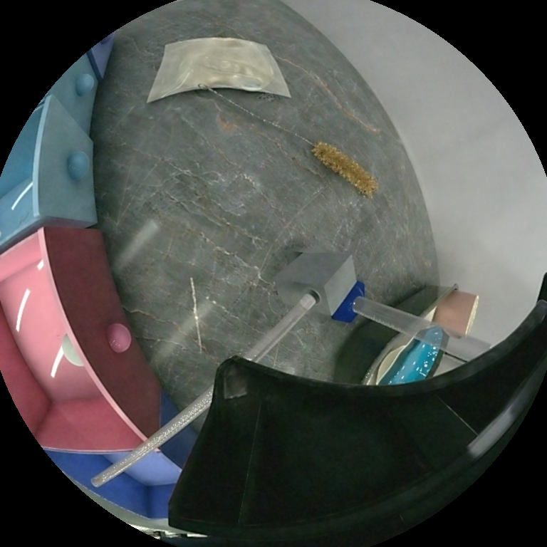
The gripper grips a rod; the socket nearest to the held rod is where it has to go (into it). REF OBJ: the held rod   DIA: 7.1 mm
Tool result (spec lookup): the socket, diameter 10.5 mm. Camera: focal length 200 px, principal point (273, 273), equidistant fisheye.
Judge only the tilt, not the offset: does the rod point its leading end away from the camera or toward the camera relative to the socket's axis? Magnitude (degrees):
11° toward

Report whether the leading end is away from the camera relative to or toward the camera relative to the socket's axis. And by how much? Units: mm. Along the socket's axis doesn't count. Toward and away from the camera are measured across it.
0.4 mm away

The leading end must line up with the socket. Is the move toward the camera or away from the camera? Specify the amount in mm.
0.4 mm toward

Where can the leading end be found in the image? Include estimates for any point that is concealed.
(310, 298)

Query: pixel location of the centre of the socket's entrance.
(312, 296)

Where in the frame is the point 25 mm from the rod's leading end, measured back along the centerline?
(280, 330)

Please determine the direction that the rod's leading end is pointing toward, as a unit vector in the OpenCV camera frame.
[0.69, -0.62, 0.37]

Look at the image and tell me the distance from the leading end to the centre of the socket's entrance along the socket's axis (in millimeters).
1.6

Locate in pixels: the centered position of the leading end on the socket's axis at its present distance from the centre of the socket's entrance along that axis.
(310, 298)

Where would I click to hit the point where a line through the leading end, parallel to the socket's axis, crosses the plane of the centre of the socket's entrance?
(312, 296)
